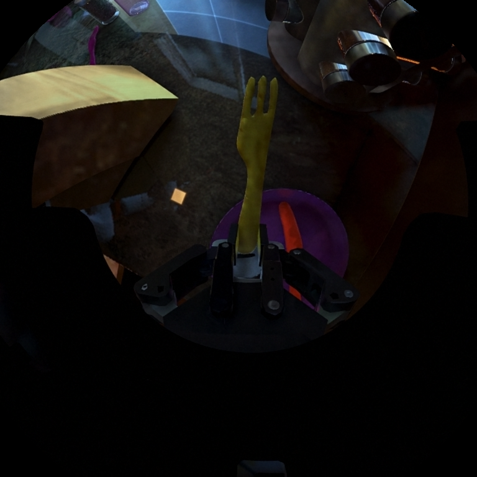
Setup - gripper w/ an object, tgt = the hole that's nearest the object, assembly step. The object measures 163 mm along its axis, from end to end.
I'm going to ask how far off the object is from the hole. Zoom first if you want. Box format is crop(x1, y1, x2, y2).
crop(200, 170, 300, 270)
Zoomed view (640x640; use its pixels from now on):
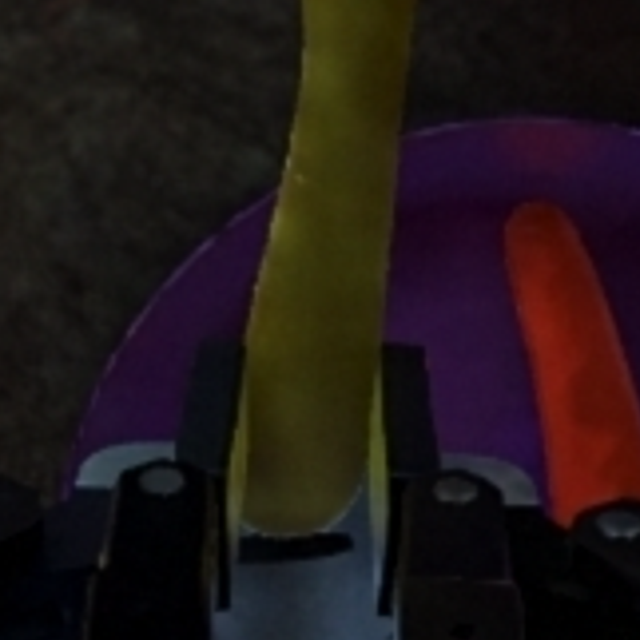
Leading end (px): [285, 533]
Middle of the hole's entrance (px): [282, 547]
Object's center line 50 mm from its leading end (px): [311, 292]
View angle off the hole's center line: 40.8°
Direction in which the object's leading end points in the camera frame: [-0.05, 0.71, 0.71]
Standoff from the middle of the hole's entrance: 3.1 mm
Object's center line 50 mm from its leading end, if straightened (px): [271, 289]
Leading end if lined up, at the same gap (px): [281, 535]
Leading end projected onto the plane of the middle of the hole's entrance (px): [286, 545]
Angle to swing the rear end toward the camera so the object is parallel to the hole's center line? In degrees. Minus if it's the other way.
-0.8
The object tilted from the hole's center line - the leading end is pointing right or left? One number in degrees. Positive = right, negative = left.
-6.2
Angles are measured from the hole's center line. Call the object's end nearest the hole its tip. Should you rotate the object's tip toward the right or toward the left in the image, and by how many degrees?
Toward the right, 6.2°
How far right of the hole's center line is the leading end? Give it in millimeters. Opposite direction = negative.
0.7
